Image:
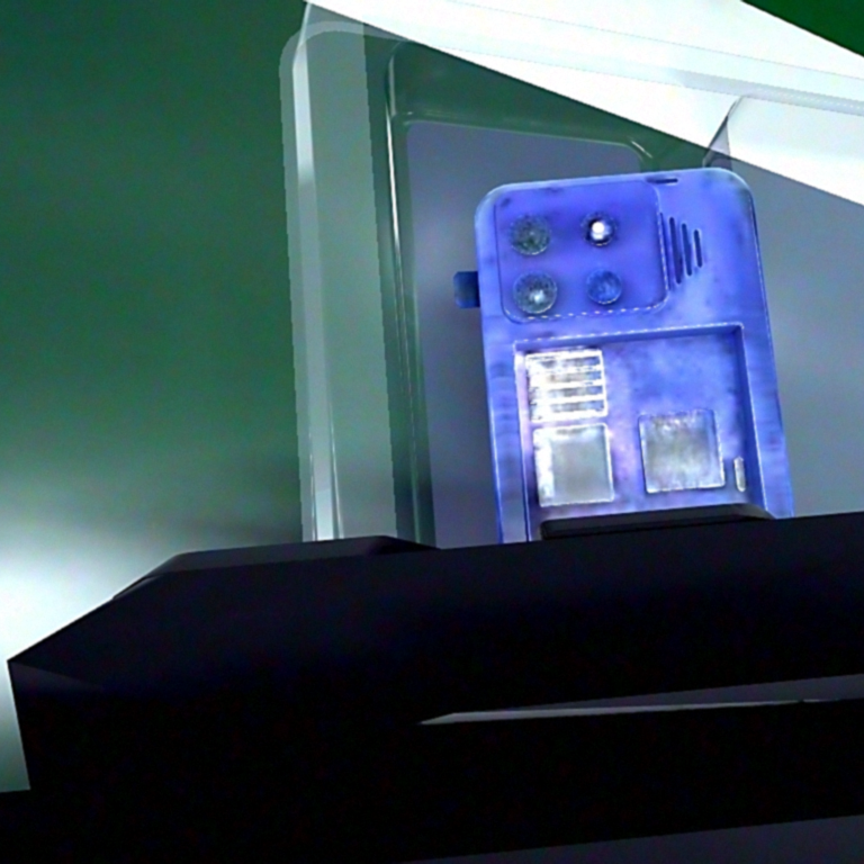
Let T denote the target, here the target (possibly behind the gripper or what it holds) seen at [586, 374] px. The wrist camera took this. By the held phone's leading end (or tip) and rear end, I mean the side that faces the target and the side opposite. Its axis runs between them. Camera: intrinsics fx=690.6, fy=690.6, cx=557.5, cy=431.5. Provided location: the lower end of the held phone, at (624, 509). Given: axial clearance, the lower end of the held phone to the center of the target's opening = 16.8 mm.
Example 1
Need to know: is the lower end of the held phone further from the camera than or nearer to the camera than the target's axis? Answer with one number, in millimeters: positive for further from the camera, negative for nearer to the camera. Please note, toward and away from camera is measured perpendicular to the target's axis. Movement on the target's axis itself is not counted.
-9.6

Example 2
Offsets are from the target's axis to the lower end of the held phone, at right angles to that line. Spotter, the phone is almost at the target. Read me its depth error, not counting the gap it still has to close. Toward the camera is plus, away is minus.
+9.6 mm

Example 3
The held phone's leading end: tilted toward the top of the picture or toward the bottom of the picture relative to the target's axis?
down

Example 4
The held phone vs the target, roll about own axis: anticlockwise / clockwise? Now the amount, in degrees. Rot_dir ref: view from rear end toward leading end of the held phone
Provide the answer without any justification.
1° clockwise

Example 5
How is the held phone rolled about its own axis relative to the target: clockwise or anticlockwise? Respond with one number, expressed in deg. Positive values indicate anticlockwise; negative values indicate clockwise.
-1

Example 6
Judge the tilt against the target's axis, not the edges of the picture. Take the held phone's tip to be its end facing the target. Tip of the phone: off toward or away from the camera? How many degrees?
Away, 21°

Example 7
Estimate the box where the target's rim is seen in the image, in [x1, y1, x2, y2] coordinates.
[378, 25, 779, 779]

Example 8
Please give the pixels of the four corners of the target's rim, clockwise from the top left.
(378, 25), (699, 79), (779, 697), (432, 779)

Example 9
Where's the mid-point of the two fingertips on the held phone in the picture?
(517, 599)

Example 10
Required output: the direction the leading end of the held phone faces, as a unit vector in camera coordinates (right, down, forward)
[0.00, 0.13, 0.99]

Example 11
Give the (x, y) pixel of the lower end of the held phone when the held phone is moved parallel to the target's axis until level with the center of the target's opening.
(590, 512)

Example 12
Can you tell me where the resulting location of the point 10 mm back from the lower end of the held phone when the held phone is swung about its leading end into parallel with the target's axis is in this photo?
(648, 507)

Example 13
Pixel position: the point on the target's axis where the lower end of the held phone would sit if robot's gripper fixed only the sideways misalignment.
(618, 357)
